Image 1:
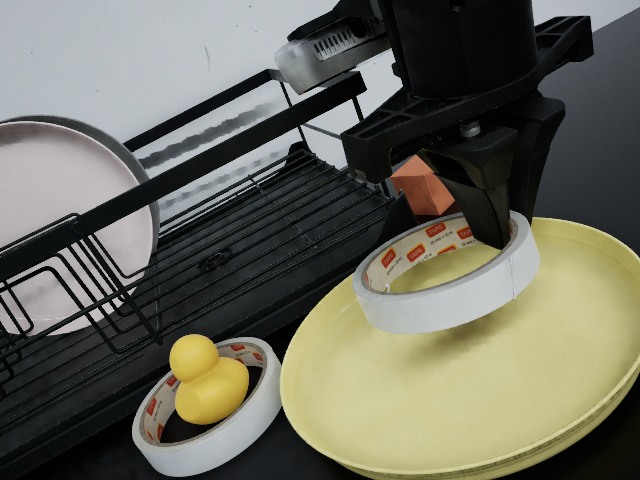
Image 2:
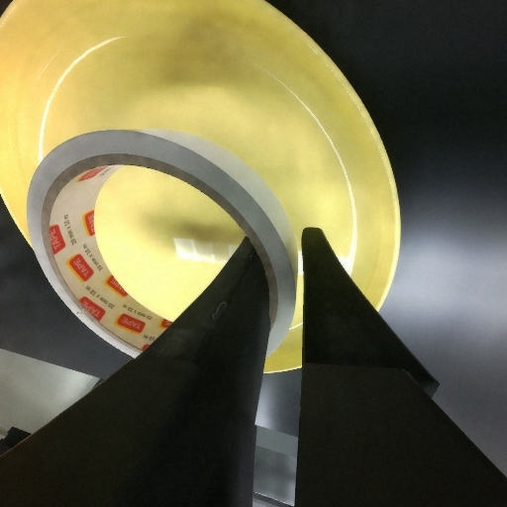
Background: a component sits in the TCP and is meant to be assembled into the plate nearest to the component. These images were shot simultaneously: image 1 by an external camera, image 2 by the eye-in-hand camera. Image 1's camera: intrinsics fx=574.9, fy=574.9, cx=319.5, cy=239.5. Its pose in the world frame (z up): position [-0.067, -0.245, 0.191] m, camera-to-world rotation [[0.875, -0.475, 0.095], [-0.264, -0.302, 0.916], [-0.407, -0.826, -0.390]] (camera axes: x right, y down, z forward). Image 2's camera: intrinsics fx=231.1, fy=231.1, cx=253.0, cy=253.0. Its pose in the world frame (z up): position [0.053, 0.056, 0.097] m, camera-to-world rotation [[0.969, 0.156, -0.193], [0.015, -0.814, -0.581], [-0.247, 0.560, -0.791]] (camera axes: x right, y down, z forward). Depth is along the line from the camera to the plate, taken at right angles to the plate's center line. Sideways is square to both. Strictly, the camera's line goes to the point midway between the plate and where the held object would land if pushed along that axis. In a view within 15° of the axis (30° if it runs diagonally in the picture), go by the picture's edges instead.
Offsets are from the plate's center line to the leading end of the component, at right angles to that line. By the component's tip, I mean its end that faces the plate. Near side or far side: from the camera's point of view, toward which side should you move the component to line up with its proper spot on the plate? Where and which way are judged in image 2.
Far side

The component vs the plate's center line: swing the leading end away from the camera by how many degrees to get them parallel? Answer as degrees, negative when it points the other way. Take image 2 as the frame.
-6.0

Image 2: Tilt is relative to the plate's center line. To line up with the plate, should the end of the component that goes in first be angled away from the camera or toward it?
toward

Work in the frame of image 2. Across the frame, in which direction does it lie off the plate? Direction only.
right
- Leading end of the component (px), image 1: (449, 282)
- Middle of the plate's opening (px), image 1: (445, 317)
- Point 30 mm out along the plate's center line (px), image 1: (425, 268)
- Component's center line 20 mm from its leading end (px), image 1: (435, 248)
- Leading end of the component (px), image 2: (181, 261)
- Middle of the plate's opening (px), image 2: (174, 261)
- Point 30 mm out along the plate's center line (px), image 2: (132, 309)
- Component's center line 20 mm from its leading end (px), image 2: (152, 292)
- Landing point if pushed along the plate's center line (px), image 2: (193, 247)
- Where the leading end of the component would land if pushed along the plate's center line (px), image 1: (455, 298)

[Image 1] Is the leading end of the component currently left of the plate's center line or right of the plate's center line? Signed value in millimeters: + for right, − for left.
8.0

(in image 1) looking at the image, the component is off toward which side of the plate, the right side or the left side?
the right side

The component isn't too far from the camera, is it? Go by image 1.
Yes, it is.

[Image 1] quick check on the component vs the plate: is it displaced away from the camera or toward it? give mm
away from the camera, 12.6 mm
